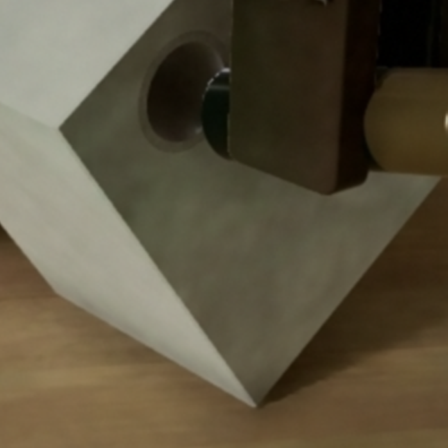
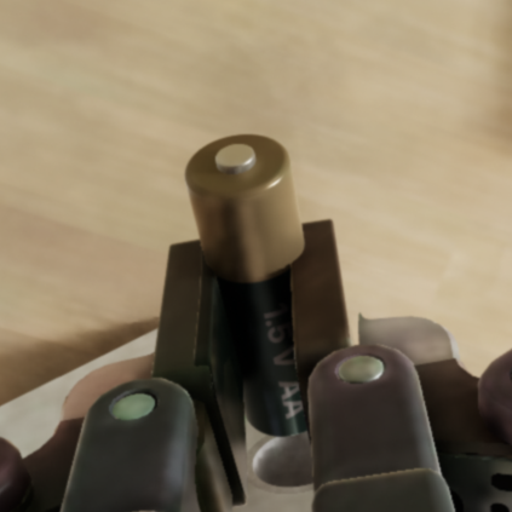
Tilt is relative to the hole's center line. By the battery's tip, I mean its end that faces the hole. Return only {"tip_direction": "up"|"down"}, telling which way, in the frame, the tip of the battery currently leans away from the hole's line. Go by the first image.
{"tip_direction": "down"}

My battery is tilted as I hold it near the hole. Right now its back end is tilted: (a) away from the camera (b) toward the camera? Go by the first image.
b
